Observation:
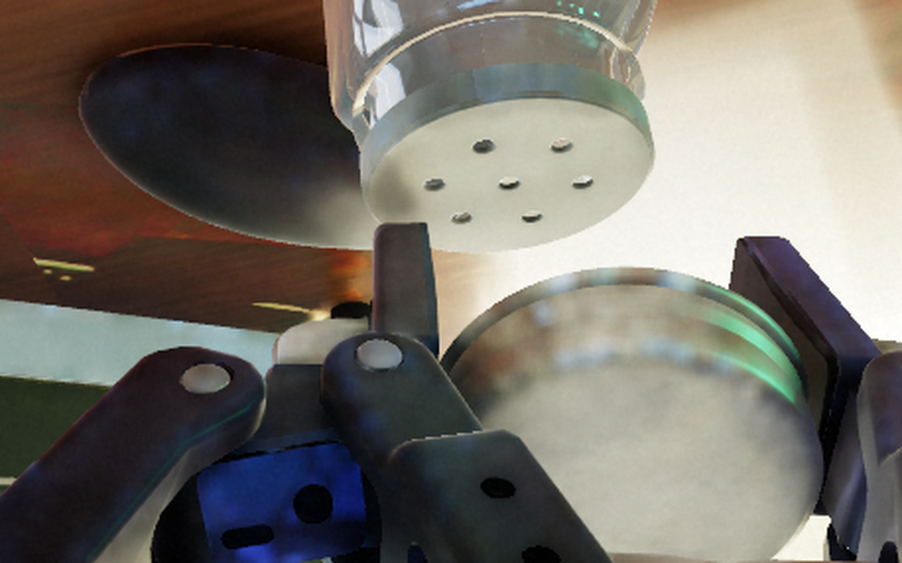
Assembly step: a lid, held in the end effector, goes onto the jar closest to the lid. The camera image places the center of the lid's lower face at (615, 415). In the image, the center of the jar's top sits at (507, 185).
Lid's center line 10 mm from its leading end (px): (629, 480)
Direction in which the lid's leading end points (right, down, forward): [0.02, -0.60, 0.80]
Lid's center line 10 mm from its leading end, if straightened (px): (633, 497)
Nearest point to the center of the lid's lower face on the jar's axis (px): (555, 432)
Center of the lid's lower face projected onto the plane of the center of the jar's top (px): (559, 165)

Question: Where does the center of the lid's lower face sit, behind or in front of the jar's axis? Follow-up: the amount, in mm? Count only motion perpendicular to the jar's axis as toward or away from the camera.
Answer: In front, 2.7 mm

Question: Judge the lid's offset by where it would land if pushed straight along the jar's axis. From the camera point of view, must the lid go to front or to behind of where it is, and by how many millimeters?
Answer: To behind, 2.7 mm

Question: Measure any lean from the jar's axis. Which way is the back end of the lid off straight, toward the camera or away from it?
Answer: Toward the camera, by 25°.

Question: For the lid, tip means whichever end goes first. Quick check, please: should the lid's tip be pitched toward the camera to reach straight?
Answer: Yes
